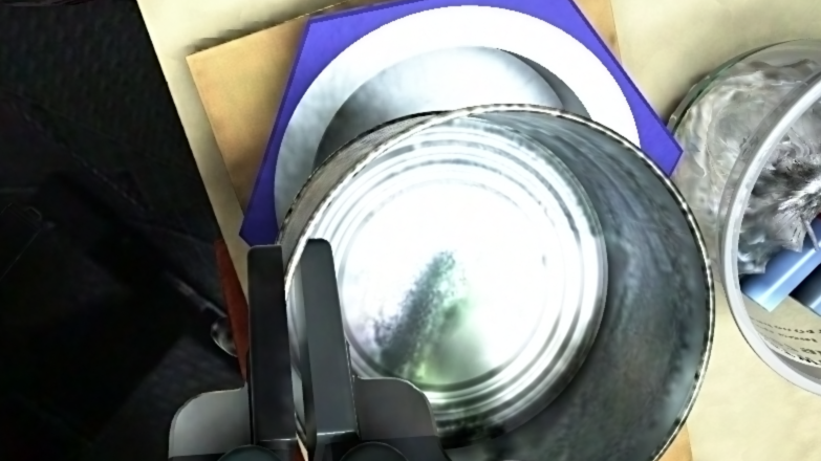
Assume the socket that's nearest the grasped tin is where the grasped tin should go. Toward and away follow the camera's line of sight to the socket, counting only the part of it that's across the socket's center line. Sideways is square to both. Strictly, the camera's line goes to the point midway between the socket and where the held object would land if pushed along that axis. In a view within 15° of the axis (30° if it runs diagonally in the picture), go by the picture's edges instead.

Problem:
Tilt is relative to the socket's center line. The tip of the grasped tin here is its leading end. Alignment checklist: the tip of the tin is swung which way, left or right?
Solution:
left
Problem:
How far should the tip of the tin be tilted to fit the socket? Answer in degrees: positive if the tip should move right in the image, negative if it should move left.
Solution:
+12°
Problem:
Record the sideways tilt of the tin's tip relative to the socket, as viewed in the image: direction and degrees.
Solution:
Left, 12°
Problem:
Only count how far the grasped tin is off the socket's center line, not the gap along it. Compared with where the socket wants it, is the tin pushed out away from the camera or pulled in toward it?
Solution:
Pushed out
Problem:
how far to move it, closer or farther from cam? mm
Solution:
closer, 4.6 mm
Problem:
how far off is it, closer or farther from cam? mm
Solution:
farther, 4.6 mm
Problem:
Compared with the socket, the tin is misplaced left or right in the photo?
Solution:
Left
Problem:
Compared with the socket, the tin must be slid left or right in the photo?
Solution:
Right
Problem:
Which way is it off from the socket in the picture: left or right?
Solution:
Left
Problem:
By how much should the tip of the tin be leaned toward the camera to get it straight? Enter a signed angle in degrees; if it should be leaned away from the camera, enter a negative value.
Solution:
5°
